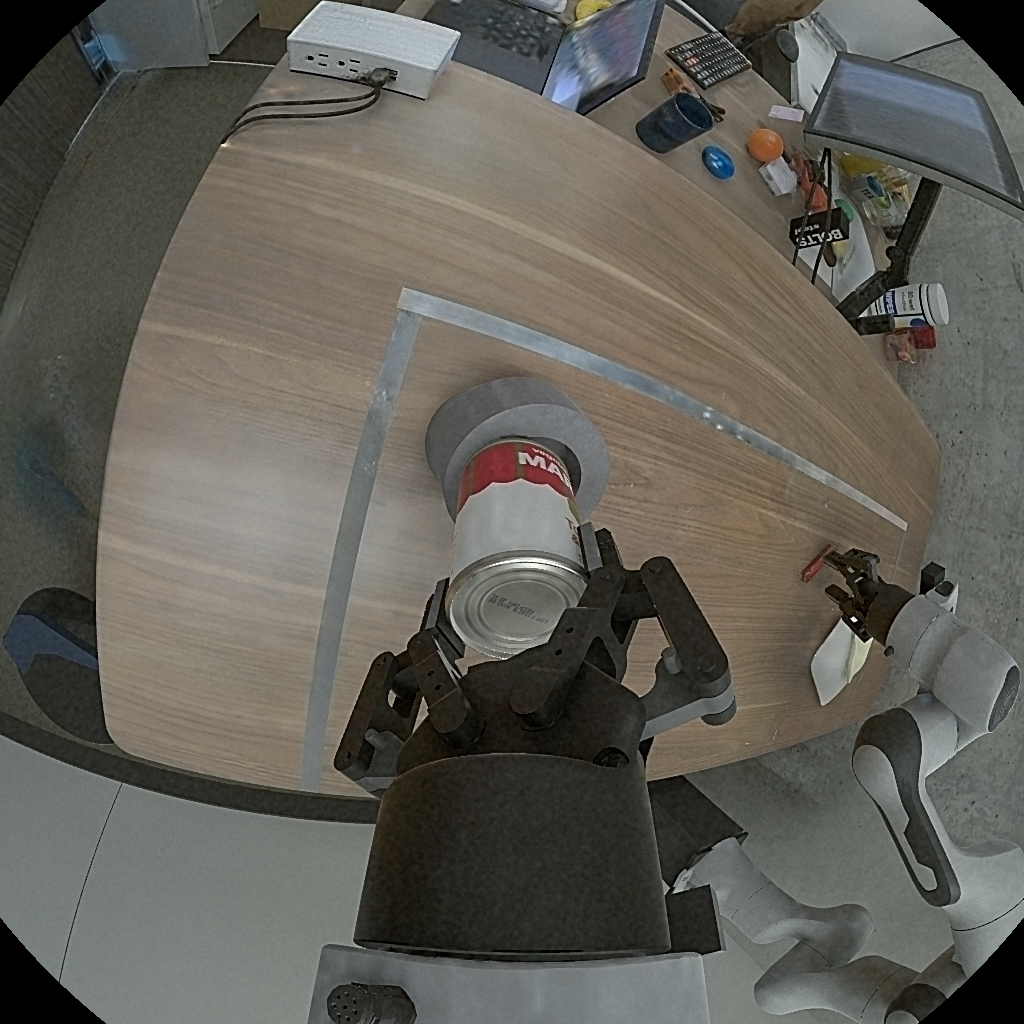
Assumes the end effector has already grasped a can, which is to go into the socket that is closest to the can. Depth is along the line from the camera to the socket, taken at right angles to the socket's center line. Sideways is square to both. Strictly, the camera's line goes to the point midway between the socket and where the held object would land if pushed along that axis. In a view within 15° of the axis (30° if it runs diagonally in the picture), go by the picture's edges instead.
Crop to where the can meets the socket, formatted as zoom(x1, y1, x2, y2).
zoom(410, 390, 700, 680)
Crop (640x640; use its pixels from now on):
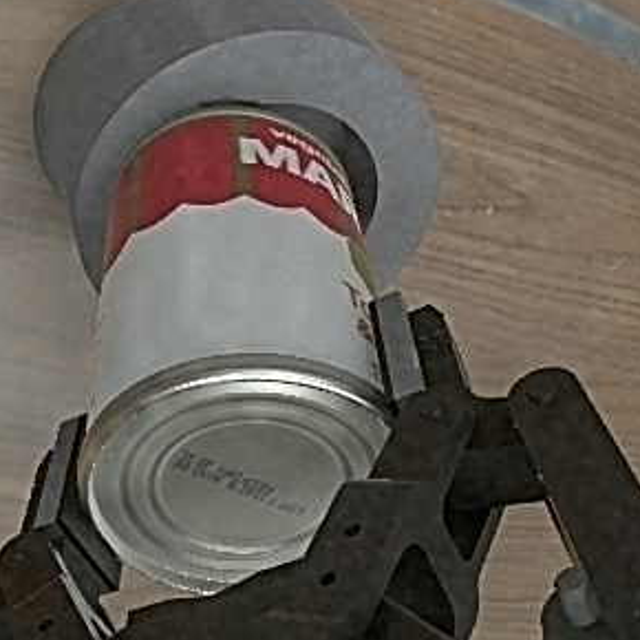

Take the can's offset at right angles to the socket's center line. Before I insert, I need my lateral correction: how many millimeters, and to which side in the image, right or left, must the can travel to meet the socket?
10 mm, right

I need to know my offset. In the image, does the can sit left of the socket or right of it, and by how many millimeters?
Left of it, 10 mm

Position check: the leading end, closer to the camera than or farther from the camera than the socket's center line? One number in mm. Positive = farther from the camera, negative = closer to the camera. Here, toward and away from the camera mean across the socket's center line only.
-9

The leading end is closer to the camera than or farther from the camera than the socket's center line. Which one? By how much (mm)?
Closer, 9 mm

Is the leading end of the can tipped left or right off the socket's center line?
Right

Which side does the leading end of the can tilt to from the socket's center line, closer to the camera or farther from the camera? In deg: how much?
Farther, 6 degrees
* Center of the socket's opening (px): (266, 208)
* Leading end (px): (230, 214)
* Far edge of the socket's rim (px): (303, 289)
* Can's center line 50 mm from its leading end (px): (238, 330)
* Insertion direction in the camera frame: [-0.24, -0.59, 0.77]
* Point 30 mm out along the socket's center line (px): (297, 270)
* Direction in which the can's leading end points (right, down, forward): [-0.03, -0.58, 0.81]
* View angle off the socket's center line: 37 degrees
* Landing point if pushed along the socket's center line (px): (223, 198)
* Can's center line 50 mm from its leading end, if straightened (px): (282, 330)
